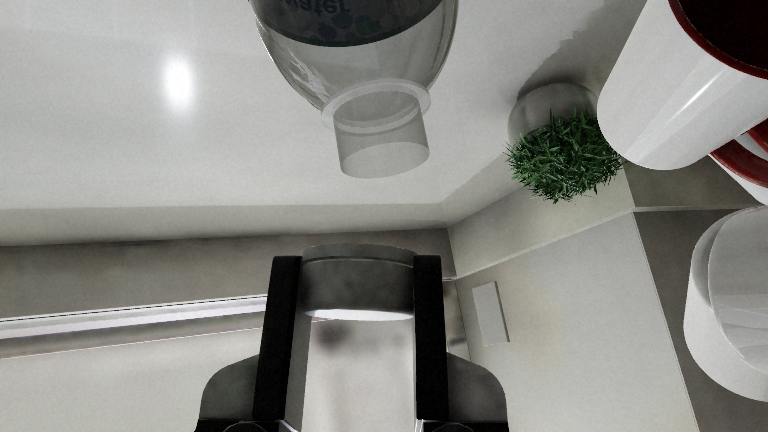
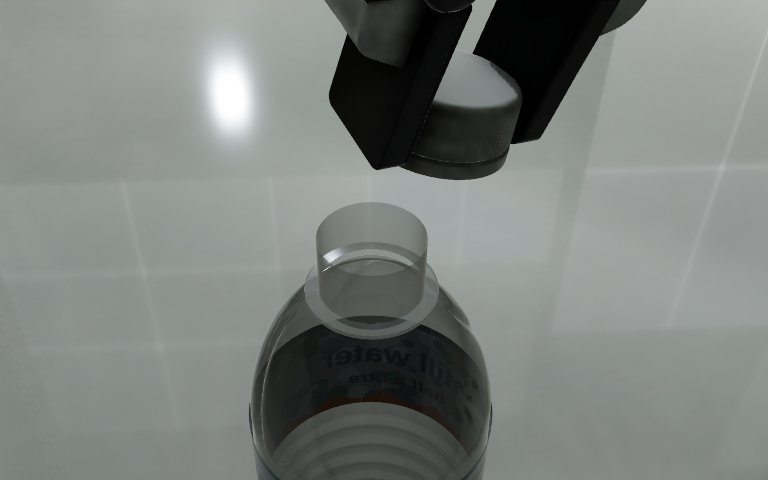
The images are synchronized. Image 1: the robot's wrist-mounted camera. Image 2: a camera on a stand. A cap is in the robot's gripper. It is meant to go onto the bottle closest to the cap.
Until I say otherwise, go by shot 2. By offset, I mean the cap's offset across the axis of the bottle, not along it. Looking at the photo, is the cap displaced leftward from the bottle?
No
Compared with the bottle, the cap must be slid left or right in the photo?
Left
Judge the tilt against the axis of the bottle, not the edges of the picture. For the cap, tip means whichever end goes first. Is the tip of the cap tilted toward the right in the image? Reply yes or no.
no
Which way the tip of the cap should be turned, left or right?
It should be turned to the right.
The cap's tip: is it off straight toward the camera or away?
Toward, by 6°.
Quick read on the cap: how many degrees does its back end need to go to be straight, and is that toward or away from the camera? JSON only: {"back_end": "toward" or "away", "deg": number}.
{"back_end": "toward", "deg": 6}
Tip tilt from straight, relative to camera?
6° toward the camera.
